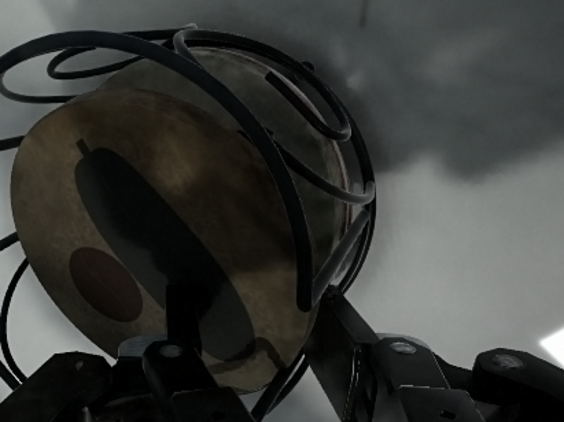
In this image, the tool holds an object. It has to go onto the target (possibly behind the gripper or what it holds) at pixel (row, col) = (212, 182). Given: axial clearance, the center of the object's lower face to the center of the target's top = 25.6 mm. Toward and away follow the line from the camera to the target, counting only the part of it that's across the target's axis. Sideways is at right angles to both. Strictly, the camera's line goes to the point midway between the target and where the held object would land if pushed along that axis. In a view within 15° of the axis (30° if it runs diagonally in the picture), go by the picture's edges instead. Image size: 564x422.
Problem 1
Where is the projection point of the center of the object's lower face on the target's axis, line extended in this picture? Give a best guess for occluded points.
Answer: (145, 238)
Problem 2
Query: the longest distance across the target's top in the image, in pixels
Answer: 301 px
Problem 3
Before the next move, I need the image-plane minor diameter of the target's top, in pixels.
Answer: 260 px
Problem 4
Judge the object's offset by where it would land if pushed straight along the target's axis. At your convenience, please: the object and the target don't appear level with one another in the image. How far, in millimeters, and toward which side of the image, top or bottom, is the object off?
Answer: Toward the bottom, 5.2 mm
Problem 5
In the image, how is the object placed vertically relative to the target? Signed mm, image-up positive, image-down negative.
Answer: -5.2 mm
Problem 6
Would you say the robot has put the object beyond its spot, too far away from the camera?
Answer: No
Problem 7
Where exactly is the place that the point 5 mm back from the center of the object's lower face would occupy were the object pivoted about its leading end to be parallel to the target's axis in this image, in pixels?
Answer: (150, 256)
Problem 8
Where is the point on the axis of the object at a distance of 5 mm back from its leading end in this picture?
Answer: (149, 259)
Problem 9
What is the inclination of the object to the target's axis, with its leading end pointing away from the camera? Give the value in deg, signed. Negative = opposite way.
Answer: -12
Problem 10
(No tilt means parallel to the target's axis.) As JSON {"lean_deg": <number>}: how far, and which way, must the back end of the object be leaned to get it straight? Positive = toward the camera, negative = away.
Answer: {"lean_deg": 12}
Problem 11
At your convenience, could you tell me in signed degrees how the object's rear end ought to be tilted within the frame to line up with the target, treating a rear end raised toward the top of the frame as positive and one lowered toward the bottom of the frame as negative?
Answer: +7°
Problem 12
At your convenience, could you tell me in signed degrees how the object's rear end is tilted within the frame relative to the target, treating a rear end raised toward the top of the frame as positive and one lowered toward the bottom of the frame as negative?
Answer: -7°
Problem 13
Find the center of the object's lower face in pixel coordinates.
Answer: (158, 250)
